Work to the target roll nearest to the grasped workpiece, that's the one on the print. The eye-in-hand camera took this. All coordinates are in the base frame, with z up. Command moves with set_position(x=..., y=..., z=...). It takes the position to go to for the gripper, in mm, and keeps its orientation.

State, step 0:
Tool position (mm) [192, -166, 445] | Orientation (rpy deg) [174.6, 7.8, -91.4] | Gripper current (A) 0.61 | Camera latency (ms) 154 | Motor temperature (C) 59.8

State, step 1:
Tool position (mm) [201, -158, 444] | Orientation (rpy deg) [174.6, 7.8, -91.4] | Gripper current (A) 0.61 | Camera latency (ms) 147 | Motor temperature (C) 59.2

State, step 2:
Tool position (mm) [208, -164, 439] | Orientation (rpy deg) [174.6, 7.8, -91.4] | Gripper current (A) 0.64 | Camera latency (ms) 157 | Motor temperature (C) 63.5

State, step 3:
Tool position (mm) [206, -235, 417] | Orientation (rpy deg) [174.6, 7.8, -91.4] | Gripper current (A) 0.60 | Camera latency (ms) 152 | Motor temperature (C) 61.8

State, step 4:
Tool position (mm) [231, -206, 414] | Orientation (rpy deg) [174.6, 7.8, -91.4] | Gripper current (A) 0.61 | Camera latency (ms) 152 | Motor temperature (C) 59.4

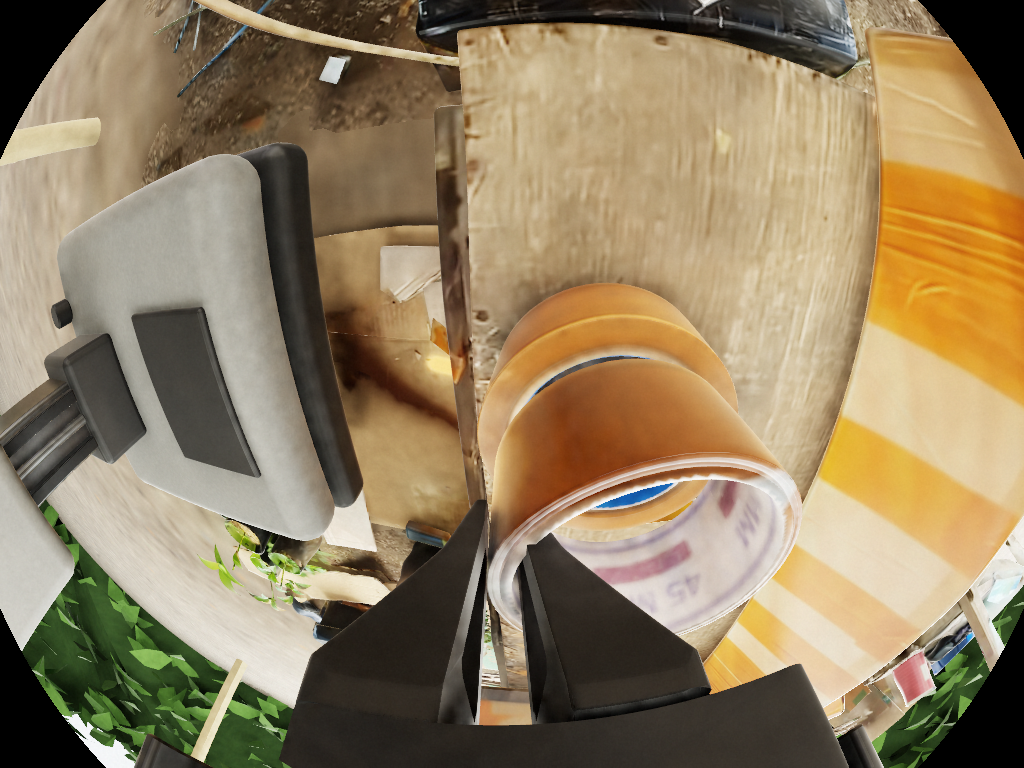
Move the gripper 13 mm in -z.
set_position(x=231, y=-206, z=401)
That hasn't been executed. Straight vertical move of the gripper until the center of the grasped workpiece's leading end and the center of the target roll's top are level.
set_position(x=231, y=-206, z=396)
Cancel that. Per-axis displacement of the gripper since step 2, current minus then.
[23, -42, -25]
